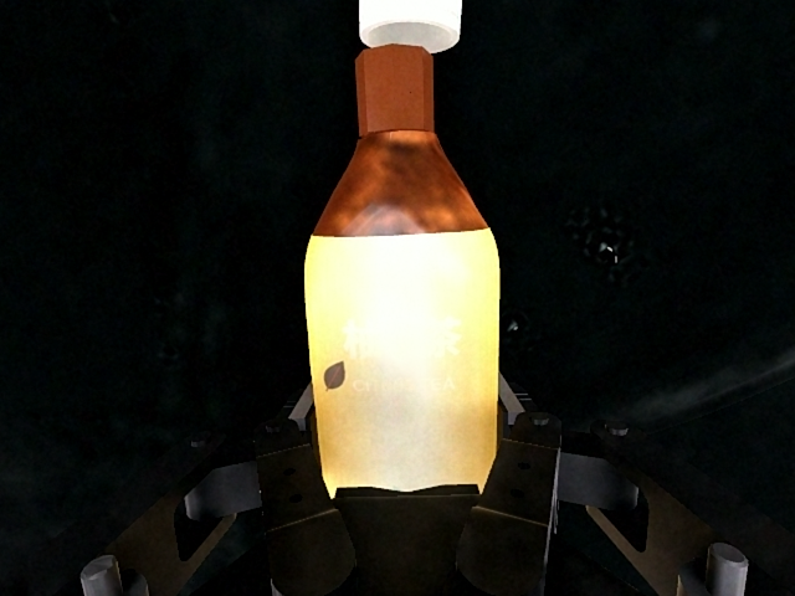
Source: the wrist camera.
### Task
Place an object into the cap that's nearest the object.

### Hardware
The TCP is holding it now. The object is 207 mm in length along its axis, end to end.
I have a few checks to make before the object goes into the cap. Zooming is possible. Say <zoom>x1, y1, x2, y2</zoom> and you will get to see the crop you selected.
<zoom>270, 10, 640, 380</zoom>
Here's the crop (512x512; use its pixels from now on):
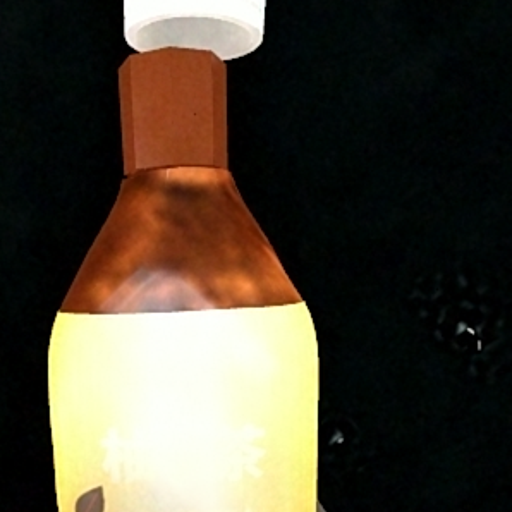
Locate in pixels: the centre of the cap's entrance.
(193, 40)
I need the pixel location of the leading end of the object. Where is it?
(171, 66)
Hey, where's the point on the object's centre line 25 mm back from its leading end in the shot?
(176, 188)
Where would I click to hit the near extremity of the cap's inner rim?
(195, 16)
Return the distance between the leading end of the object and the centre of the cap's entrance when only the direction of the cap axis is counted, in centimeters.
0.4 cm
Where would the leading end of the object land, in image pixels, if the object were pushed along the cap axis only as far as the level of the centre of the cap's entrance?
(172, 43)
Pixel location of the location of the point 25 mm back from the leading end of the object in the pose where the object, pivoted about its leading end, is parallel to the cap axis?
(169, 189)
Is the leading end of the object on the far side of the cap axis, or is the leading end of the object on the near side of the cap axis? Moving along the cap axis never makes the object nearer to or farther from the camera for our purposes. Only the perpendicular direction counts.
far side
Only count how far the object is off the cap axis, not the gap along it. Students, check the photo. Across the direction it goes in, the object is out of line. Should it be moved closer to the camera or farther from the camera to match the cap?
Closer
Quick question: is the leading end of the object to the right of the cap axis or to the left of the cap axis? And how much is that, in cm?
left, 0.5 cm
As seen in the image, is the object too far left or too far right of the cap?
Too far left
